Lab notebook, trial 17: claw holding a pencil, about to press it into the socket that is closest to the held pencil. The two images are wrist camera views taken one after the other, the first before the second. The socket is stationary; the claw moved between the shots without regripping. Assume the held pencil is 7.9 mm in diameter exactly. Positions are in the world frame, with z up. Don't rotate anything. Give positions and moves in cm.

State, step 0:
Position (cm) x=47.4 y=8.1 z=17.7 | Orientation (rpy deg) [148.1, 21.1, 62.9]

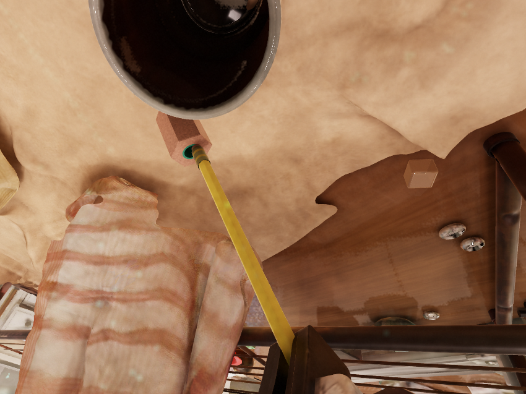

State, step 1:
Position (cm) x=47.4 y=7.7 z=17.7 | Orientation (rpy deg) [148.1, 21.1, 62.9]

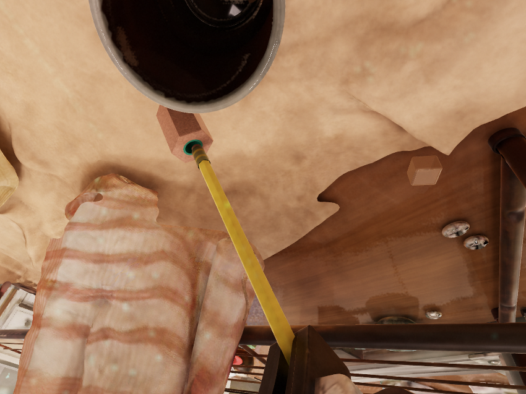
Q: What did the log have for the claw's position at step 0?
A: x=47.4 y=8.1 z=17.7
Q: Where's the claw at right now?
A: x=47.4 y=7.7 z=17.7
